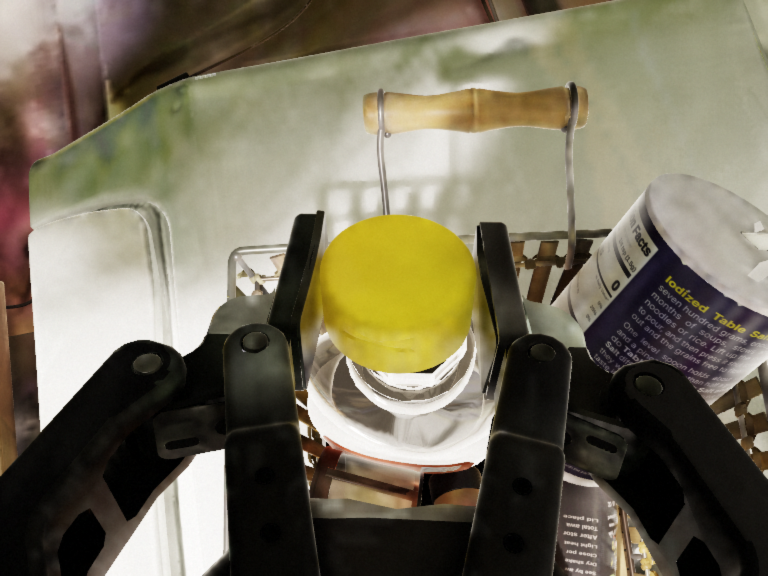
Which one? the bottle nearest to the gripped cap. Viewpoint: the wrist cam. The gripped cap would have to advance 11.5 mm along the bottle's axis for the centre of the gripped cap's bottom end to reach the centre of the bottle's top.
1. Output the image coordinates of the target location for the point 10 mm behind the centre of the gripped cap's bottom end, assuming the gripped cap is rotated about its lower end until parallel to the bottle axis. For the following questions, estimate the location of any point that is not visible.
(397, 301)

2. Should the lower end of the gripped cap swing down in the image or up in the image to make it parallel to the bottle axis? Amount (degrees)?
25 deg up

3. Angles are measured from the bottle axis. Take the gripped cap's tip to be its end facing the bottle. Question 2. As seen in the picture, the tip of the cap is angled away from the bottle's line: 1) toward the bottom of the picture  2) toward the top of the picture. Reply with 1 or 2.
1

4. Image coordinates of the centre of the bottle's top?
(412, 324)

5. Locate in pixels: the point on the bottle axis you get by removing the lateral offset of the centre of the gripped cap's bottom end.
(414, 313)

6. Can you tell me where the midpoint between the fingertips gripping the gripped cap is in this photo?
(399, 244)

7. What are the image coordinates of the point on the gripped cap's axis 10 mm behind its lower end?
(397, 284)

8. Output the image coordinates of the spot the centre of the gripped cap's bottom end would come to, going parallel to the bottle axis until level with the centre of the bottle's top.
(396, 324)

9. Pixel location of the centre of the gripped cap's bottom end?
(397, 312)

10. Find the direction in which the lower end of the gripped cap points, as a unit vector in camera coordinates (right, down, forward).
[0.00, 0.66, 0.76]

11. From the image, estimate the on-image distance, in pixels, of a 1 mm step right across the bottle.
4.0

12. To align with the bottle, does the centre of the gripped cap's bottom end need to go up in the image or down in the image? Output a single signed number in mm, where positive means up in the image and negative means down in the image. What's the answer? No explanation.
-0.2
